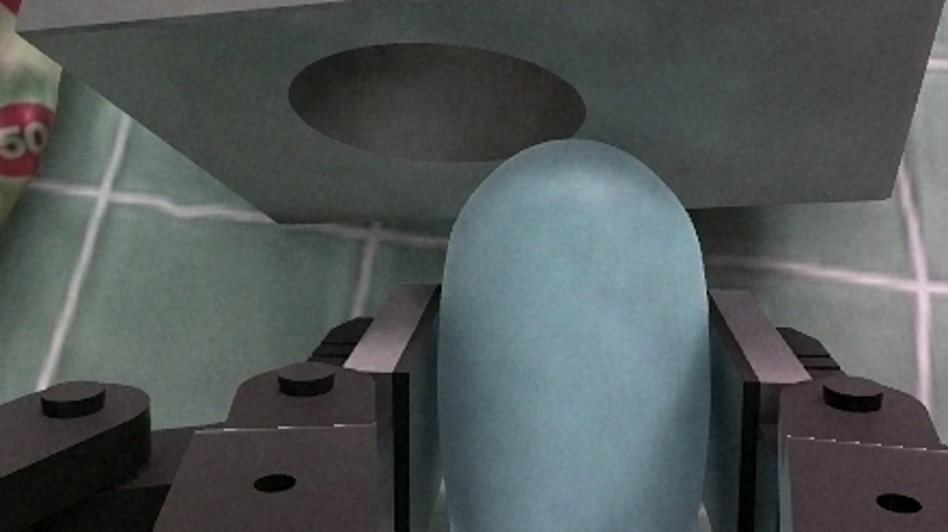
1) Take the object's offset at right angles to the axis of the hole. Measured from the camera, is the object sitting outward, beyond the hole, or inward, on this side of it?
Outward

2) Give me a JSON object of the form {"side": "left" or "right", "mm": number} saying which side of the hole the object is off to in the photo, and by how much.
{"side": "right", "mm": 17}
